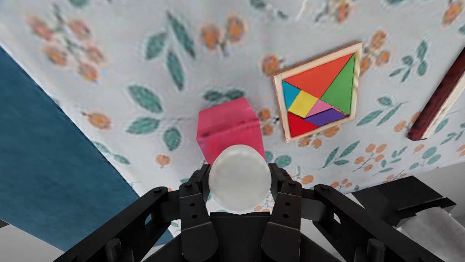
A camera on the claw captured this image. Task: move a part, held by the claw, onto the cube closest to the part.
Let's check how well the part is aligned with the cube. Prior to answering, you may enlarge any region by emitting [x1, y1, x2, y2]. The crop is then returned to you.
[160, 100, 290, 230]
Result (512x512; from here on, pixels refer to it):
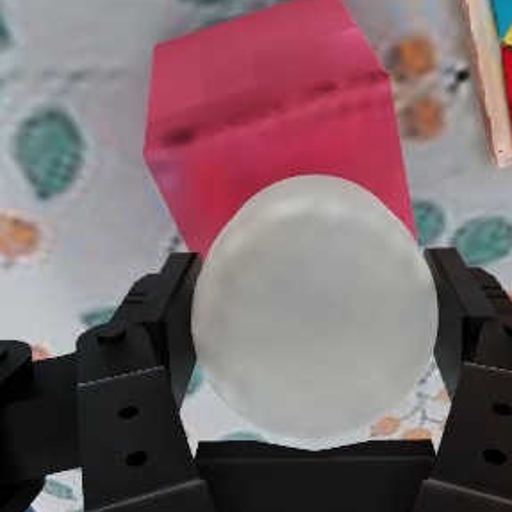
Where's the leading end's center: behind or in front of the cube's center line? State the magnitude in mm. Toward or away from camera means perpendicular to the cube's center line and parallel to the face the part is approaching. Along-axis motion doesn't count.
Behind, 0.3 mm
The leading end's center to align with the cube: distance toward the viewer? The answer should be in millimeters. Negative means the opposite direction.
0.3
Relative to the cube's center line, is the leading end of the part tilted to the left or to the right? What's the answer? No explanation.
Right
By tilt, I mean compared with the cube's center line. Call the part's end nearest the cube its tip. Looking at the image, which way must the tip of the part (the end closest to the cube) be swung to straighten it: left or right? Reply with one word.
left
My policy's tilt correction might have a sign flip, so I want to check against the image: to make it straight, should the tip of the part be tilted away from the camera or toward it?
The tip should be tilted toward the camera.
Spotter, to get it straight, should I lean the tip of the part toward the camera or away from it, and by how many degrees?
Toward the camera, 24.3°
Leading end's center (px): (311, 270)
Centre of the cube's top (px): (296, 212)
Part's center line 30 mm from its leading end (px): (311, 325)
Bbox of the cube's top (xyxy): [137, 72, 426, 324]
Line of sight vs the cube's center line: 40.7°
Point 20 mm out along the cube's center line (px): (308, 260)
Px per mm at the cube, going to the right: 3.4
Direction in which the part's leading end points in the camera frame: [0.04, -0.16, 0.99]
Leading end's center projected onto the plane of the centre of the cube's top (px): (297, 212)
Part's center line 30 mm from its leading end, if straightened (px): (335, 367)
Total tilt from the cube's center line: 24.9°
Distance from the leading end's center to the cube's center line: 0.4 mm
